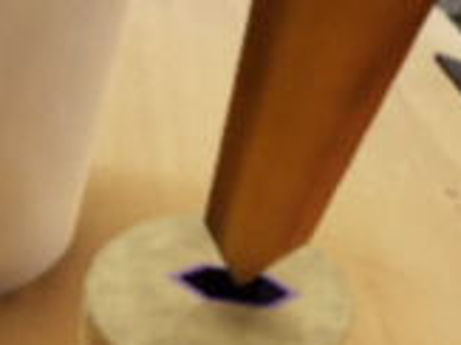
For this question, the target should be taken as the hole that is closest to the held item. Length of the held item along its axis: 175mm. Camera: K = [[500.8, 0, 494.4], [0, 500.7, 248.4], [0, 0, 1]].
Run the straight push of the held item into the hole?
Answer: No. Swing the held item's top 19 degrees away from the camera, pivoting on its leading end. Then guide it straight in.
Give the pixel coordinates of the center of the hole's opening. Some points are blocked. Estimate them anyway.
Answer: [237, 286]
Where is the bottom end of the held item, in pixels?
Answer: [239, 285]
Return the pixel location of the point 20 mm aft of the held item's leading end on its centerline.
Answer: [266, 212]
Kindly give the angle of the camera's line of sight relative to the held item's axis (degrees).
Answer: 27 degrees
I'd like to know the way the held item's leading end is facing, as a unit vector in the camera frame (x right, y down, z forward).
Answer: [-0.52, 0.49, 0.70]
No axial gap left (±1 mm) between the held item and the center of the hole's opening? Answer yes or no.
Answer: Yes
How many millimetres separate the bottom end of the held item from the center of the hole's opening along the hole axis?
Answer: 0.5 mm
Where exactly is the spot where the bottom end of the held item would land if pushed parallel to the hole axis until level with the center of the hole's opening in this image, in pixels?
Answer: [238, 287]
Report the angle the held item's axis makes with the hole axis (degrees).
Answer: 19 degrees
